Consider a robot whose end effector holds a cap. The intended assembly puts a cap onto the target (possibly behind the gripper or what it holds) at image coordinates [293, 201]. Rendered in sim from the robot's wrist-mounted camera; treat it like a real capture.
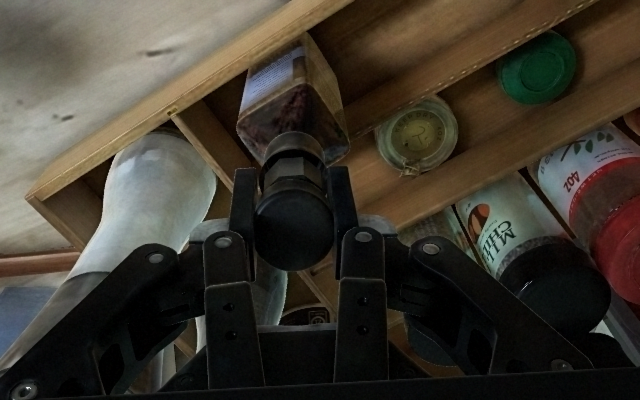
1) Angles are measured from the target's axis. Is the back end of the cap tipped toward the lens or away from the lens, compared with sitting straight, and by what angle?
Toward the lens, 16°
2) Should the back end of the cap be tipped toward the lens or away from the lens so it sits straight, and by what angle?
Away from the lens, 16°
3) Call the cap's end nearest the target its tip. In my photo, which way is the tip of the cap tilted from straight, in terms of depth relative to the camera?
Away from the camera
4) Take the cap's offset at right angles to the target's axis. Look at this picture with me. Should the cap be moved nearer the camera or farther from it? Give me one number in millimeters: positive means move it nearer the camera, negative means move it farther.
+3 mm
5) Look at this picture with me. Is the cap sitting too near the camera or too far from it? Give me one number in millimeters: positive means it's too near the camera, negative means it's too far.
-3 mm
